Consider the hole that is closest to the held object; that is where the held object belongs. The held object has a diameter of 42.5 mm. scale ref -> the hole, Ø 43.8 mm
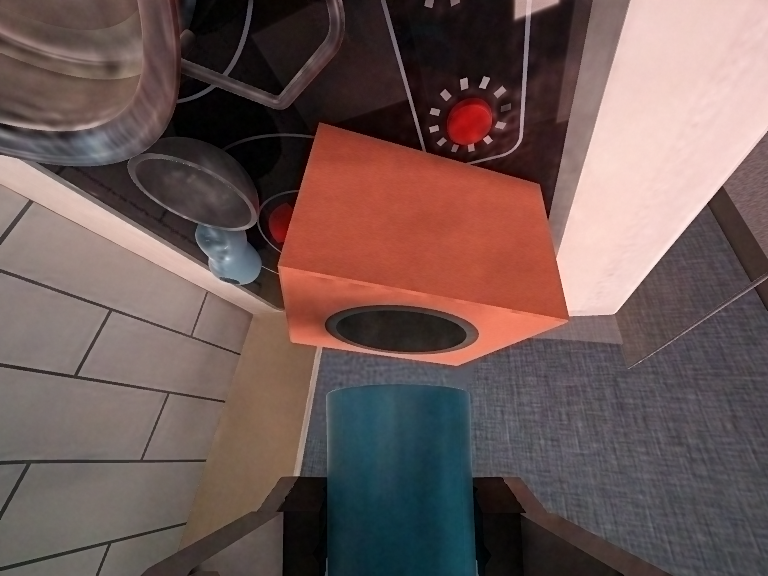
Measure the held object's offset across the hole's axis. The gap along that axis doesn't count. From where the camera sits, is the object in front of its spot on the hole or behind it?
in front

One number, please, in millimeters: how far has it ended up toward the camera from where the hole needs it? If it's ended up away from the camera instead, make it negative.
+2 mm

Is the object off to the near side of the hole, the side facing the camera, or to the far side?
near

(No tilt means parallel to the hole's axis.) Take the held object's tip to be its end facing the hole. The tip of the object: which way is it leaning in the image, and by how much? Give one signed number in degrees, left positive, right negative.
5°
